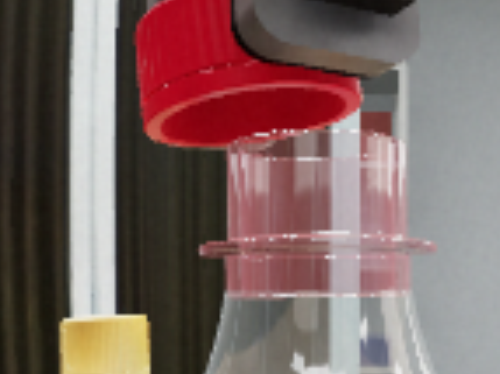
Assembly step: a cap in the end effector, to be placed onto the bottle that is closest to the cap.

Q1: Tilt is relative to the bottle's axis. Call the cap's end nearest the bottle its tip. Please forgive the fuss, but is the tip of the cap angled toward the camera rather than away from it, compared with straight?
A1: Yes
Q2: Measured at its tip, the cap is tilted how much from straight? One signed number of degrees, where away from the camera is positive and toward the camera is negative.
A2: -3°
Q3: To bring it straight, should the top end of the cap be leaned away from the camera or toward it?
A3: Lean it 3 degrees toward the camera.
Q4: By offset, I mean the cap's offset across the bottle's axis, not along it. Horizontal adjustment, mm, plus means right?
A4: 8.6 mm
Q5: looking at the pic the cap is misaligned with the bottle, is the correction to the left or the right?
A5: to the right
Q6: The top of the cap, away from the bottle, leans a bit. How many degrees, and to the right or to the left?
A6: 7° to the left
